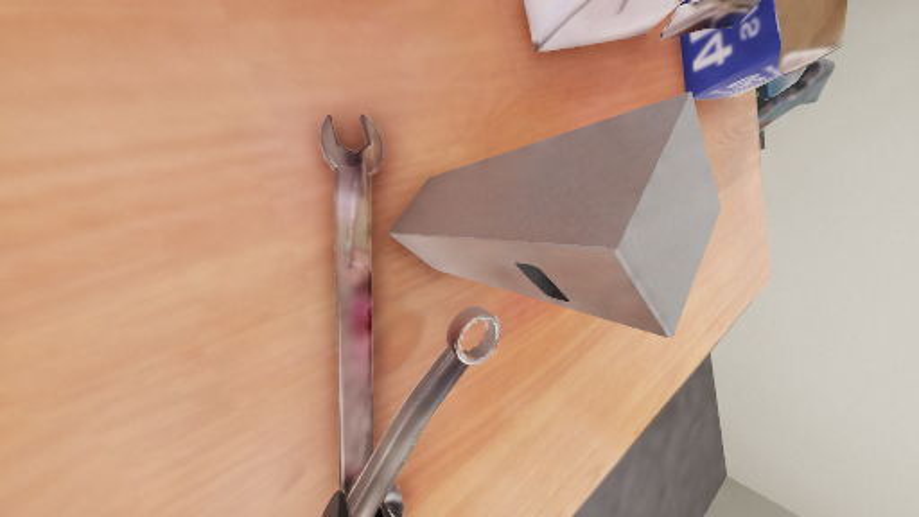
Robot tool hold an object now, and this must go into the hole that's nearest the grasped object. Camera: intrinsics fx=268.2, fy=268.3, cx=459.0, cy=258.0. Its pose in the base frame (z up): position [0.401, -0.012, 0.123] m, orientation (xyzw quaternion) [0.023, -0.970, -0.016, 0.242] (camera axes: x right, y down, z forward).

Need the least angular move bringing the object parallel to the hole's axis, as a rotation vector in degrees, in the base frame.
[4, -3, -3]
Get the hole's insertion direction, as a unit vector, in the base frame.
[-0.54, -0.84, 0.00]
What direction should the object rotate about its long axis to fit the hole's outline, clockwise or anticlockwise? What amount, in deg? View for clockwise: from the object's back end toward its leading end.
anticlockwise, 2 degrees
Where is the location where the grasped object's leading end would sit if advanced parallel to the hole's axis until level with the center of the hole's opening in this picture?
(510, 273)
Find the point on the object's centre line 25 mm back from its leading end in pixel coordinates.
(437, 401)
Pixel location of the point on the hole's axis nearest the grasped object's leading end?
(519, 325)
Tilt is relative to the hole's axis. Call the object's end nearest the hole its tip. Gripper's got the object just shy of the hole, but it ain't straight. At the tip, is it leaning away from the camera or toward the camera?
Toward
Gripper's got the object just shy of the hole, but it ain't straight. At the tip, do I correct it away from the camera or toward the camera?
Away
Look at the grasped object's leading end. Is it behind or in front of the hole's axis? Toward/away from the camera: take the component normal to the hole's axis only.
behind
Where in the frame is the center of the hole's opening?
(542, 282)
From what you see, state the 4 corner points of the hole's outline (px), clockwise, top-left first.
(512, 261), (537, 265), (572, 303), (546, 296)
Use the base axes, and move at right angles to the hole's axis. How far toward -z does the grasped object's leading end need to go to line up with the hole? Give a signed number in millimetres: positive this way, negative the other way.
-10
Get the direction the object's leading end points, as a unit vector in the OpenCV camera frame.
[0.52, -0.84, 0.13]
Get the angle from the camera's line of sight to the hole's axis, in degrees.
72 degrees
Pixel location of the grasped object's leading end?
(488, 311)
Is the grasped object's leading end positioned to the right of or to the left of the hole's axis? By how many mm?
left, 8 mm
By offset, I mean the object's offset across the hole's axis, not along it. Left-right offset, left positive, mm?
8 mm
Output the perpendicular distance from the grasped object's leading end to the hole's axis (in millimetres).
10 mm
